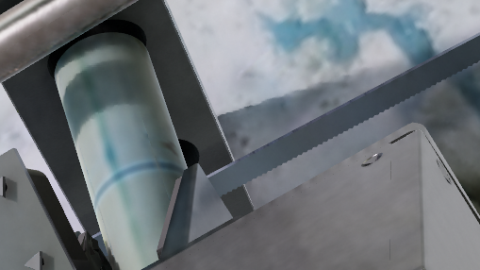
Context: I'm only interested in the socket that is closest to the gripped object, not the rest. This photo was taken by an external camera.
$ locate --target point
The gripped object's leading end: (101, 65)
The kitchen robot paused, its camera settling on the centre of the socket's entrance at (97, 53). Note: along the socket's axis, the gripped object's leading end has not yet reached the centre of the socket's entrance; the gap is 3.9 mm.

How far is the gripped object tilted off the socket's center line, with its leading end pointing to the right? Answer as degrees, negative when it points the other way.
2
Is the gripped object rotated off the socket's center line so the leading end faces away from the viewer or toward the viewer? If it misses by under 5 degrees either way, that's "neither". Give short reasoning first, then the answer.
Leading end at (101, 65)
50 mm back along its center line: (149, 215)
If it were straight, that would be at (163, 226)
The difference has a component of 13.9 px toward the viewer
At about 2.19 px/mm, that's 13.9 / 2.19 = 6.3 mm
Its back end leans asin(6.3 / 50) = 7° that way, so its leading end points away from the viewer
Answer: away
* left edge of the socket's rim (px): (48, 71)
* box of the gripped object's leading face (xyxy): [54, 30, 148, 99]
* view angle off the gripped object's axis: 48 degrees
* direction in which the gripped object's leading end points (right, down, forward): [-0.23, -0.73, 0.65]
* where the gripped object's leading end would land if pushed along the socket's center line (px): (96, 53)
